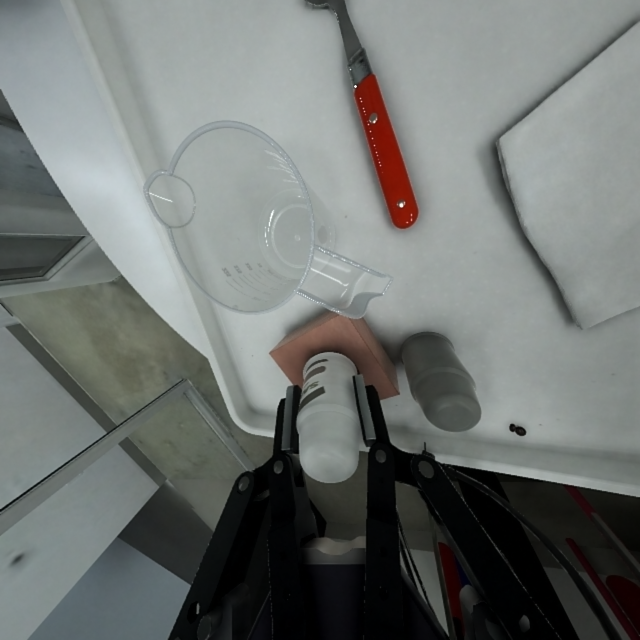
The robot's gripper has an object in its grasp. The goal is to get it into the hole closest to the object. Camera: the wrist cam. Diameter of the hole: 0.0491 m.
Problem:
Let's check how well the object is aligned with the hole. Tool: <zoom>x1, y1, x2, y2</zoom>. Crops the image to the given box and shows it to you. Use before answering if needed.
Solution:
<zoom>200, 290, 440, 530</zoom>
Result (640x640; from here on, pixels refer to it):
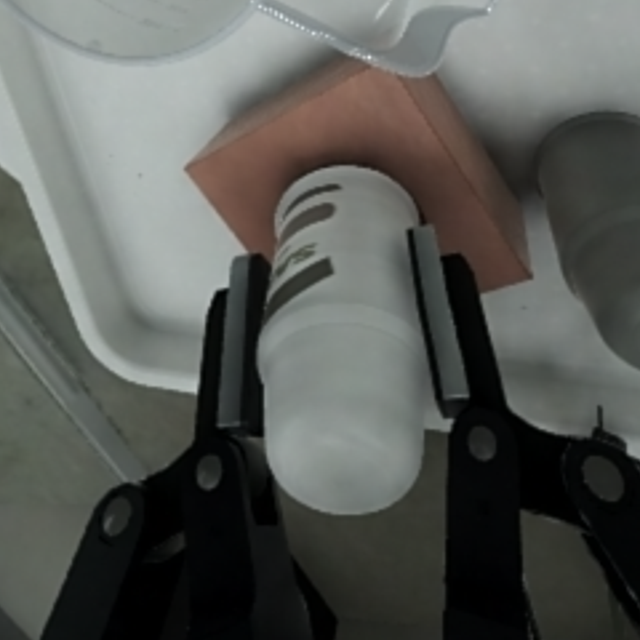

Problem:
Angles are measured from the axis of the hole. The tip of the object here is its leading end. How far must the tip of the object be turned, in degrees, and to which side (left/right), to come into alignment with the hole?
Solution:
12 degrees, right

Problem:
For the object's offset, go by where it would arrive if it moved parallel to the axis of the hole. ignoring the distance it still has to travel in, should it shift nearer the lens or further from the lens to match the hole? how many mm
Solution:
further from the lens, 6.7 mm

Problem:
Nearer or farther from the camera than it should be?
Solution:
nearer

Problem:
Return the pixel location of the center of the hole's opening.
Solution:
(352, 228)

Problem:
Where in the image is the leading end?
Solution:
(346, 223)

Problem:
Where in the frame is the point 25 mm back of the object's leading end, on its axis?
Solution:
(345, 284)

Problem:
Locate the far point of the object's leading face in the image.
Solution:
(329, 275)

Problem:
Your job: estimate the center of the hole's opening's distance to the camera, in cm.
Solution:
17.4 cm

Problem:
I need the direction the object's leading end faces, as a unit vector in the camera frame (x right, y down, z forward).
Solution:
[0.06, -0.39, 0.92]

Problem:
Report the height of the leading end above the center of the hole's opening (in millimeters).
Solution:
6.7

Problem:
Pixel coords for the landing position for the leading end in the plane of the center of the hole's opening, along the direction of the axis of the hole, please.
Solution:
(351, 210)
